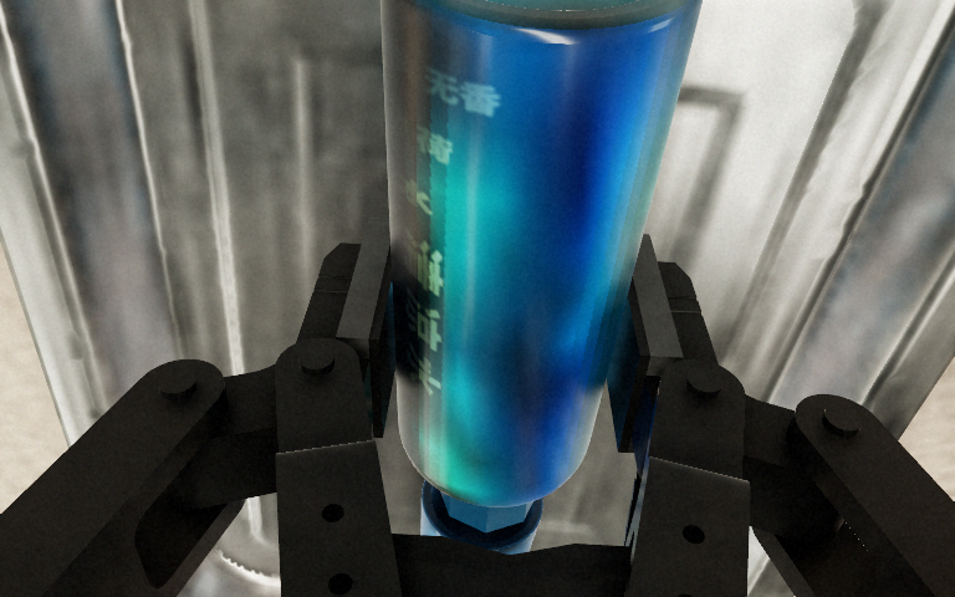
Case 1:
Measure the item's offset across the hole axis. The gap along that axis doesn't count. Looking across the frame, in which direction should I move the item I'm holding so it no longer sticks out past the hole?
To the left.
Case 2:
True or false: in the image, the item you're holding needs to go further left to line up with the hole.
True
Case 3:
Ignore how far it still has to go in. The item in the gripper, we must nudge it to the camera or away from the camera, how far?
Away from the camera, 1.6 mm.
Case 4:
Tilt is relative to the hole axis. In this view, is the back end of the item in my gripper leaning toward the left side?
Yes
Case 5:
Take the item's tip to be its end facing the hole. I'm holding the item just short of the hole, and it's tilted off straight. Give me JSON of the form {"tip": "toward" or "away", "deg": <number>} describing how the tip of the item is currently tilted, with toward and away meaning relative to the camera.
{"tip": "away", "deg": 7}
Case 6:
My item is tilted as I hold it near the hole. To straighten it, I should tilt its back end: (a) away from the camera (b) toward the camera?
a
